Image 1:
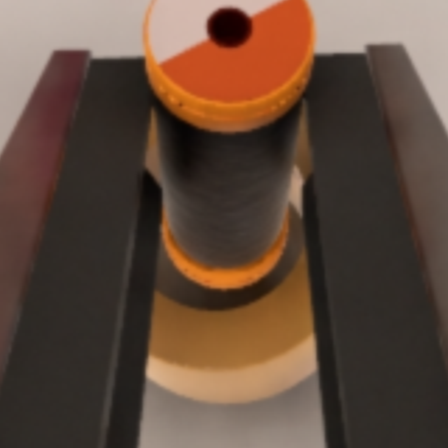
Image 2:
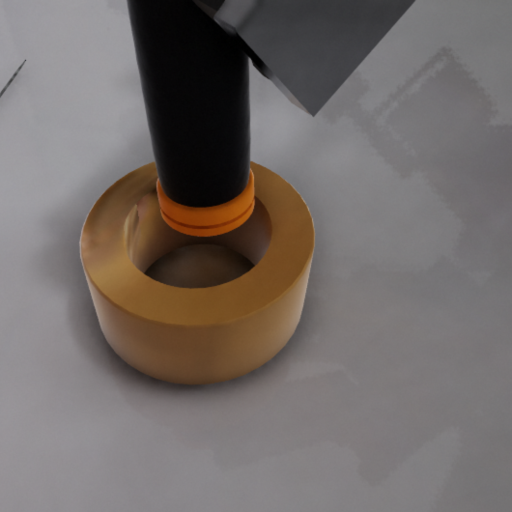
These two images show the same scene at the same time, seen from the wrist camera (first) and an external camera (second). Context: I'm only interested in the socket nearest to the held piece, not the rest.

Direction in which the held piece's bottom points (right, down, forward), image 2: [0.09, 0.67, 0.73]
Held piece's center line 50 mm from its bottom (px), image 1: (228, 66)
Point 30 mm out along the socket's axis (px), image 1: (191, 130)
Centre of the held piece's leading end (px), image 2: (207, 205)
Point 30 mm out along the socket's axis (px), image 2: (193, 88)
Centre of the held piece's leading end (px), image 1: (224, 228)
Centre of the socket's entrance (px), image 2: (198, 229)
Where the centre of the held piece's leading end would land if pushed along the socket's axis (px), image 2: (207, 216)
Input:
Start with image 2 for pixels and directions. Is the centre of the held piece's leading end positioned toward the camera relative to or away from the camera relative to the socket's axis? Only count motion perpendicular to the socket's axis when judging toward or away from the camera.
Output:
Away
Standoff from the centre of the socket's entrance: 2.7 mm
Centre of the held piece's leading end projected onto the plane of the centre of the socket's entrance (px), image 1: (226, 234)
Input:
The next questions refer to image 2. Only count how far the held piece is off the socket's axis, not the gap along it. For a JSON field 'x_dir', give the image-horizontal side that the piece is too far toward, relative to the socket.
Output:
right
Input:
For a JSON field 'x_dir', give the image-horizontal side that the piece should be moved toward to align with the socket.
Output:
left
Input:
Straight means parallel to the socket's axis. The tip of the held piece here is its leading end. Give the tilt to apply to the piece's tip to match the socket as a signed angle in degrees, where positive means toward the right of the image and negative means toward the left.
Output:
-4°
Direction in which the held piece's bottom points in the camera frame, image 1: [-0.01, 0.55, 0.84]
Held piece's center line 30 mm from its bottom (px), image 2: (192, 52)
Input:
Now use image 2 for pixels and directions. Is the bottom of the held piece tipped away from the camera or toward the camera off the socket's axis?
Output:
Toward
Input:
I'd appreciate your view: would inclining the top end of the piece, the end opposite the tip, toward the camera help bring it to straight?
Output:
Yes
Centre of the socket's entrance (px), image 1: (214, 212)
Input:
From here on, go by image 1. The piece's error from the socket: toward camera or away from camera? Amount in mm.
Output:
Toward camera, 3.7 mm.
